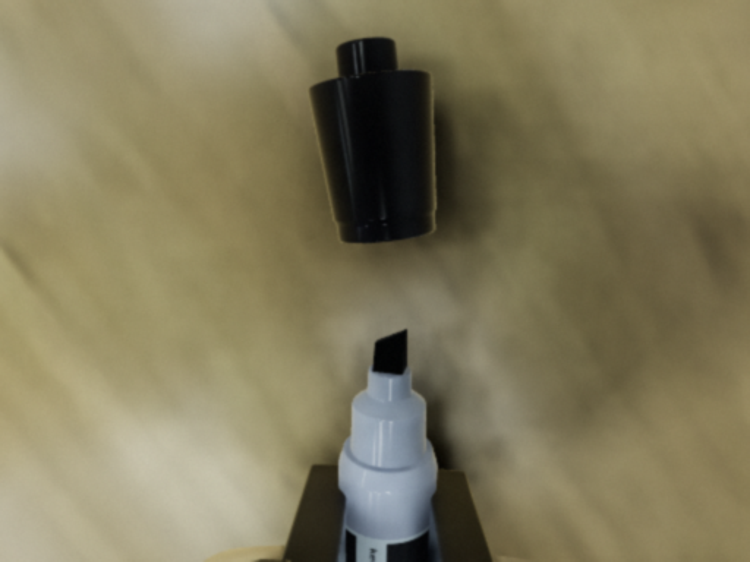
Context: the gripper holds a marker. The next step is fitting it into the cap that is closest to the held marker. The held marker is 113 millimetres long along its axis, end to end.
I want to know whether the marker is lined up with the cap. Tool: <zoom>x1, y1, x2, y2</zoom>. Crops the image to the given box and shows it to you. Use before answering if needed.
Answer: <zoom>200, 200, 530, 530</zoom>
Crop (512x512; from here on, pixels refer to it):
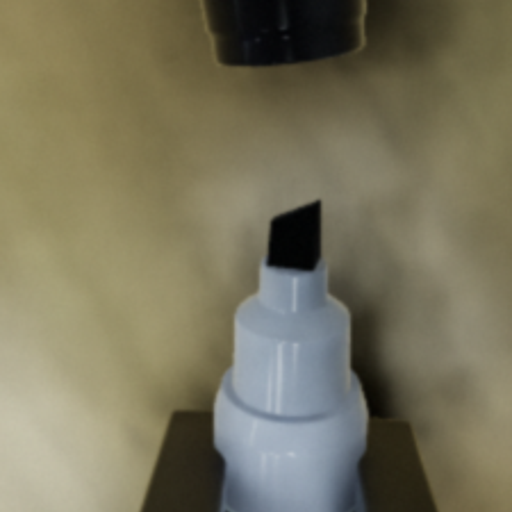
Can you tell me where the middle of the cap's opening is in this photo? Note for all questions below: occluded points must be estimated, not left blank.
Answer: (289, 53)
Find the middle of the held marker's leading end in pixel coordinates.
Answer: (304, 200)
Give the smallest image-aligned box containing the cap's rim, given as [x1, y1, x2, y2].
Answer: [225, 43, 353, 65]
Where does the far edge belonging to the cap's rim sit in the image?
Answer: (288, 45)
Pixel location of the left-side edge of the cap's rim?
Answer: (225, 61)
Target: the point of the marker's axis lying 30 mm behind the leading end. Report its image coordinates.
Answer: (297, 460)
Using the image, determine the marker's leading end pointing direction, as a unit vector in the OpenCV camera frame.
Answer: [0.02, -0.97, -0.25]
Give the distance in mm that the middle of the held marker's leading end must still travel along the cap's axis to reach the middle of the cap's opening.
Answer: 14 mm
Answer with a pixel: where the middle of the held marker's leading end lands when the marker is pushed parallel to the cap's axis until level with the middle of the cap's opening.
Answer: (288, 58)
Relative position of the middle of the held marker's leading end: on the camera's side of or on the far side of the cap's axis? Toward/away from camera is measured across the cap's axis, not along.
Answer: camera's side
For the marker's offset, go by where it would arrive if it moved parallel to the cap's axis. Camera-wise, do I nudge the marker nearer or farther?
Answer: farther
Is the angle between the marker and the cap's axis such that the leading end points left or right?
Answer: right
